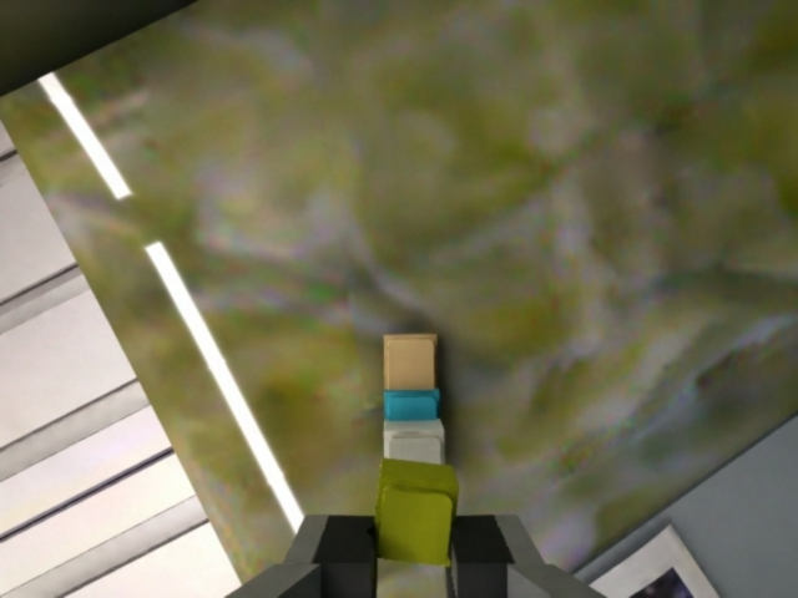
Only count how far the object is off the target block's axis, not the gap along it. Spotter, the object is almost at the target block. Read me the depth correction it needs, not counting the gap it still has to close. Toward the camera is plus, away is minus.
-2 mm
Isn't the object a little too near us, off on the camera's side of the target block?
Yes
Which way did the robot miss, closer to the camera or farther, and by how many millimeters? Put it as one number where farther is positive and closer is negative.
-2 mm
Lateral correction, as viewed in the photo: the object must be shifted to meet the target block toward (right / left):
Right
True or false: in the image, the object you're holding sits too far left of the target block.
True
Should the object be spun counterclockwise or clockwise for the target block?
Counterclockwise
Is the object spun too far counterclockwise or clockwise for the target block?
Clockwise
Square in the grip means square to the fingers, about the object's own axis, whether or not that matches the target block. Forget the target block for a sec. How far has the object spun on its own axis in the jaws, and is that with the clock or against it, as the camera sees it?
7 degrees with the clock
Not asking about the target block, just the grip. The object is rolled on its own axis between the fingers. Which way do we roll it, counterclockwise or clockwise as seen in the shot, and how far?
Counterclockwise, 7°
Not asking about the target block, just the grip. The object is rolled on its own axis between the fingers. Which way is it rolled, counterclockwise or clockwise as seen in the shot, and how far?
Clockwise, 7°
